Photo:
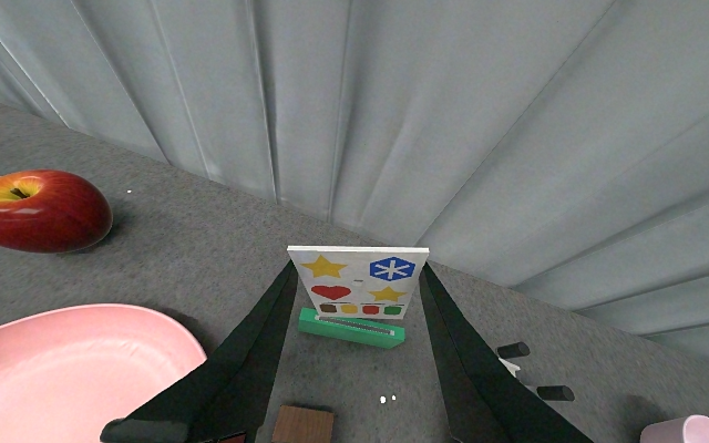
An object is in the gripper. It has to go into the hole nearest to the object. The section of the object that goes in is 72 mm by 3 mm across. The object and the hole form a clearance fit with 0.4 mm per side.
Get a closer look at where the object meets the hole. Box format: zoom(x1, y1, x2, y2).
zoom(200, 100, 470, 370)
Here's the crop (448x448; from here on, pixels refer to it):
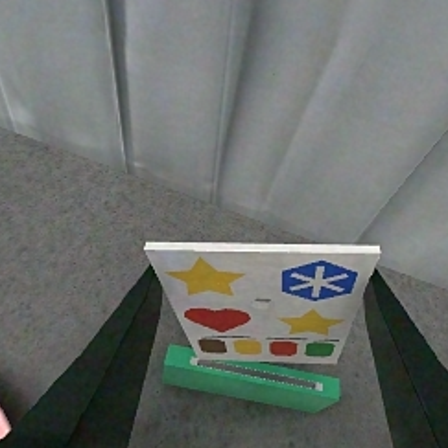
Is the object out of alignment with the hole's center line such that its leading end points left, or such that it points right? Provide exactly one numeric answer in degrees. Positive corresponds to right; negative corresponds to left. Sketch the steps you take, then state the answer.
Leading end at (266, 358)
50 mm back along its center line: (264, 319)
If it were straight, that would be at (294, 325)
The difference has a component of 29.4 px left
At about 2.32 px/mm, that's 29.4 / 2.32 = 12.7 mm
Its tail end leans asin(12.7 / 50) = 15° that way, so its leading end points right
Answer: 15
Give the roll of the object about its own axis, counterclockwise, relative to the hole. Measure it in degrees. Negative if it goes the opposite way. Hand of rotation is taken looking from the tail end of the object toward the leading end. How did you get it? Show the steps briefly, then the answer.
Across its leading end, its midline runs from (199, 356) to (335, 361)
Matched to the hole, that would run from (200, 350) to (335, 367)
So it's rolled about 5° counterclockwise
Answer: 5
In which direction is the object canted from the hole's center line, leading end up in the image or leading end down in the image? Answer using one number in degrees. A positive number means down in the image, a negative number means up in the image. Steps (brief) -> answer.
Leading end at (266, 358)
50 mm back along its center line: (264, 319)
If it were straight, that would be at (294, 325)
The difference has a component of 4.4 px up in the image
At about 2.36 px/mm, that's 4.4 / 2.36 = 1.9 mm
Its tail end leans asin(1.9 / 50) = 2° that way, so its leading end points down in the image
Answer: 2
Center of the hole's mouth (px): (257, 374)
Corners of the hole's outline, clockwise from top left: (198, 358), (316, 382), (316, 389), (197, 365)
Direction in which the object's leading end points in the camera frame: [0.04, 0.66, 0.75]
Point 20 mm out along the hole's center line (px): (265, 365)
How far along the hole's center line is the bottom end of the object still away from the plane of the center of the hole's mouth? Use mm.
Hard to tell at this size: about 15 to 39 mm. A closer look would help.
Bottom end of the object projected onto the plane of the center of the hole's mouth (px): (253, 374)
